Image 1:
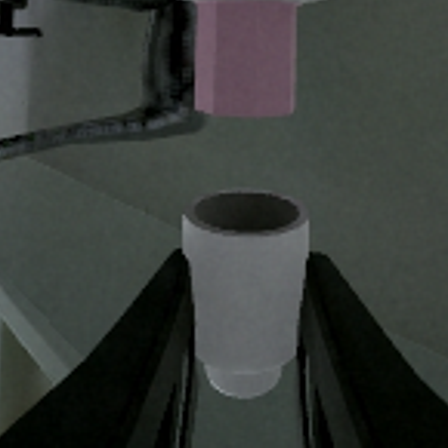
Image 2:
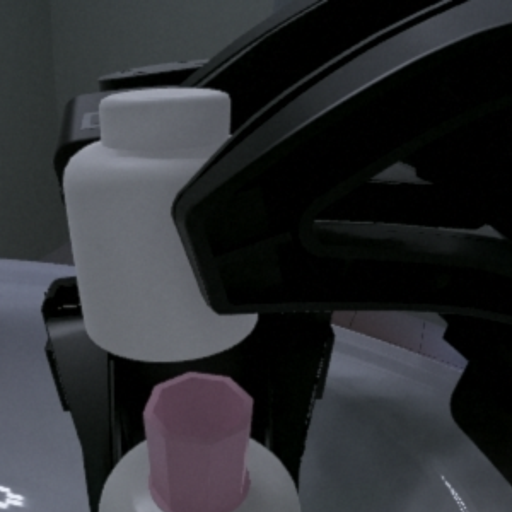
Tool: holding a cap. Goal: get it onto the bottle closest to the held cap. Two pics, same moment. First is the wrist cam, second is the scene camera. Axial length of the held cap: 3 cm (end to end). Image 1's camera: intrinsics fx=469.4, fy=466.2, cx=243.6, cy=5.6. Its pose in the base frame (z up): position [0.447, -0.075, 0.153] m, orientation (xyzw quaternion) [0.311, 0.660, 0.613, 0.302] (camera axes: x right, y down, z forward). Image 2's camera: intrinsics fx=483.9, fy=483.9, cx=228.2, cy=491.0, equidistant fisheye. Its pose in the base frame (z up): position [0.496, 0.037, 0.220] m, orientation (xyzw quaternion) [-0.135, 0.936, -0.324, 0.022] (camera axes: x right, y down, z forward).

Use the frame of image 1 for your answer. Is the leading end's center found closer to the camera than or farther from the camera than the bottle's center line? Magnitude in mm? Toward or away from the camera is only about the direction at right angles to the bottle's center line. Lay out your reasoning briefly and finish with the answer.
Image 1: leading end at (246, 209), bottle at (245, 109)
Image 2: leading end at (170, 310), bottle at (199, 405)
Let g be the gap along the axis, d the offset away from image 1's camera, and s the offset to the right in image 1
s ≈ 0.5 mm
In image 1 it looks 18.7 mm out along the axis: 0.99 g - 0.15 d = 18.7
In image 2 it looks -4.1 mm across the axis (right is positive): -0.93 d + 0.37 s = -4.1
Solving: g = 19.6 mm, d = 4.6 mm
Answer: 4.6 mm farther
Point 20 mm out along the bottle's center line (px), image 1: (243, 221)
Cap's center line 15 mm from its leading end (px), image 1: (244, 290)
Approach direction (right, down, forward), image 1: [0.02, -1.00, 0.07]
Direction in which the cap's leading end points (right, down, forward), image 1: [0.02, -1.00, 0.05]
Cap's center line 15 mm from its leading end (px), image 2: (167, 208)
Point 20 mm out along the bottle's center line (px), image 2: (200, 300)
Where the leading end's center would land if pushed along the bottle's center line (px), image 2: (174, 414)
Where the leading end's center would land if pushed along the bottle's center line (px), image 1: (248, 105)
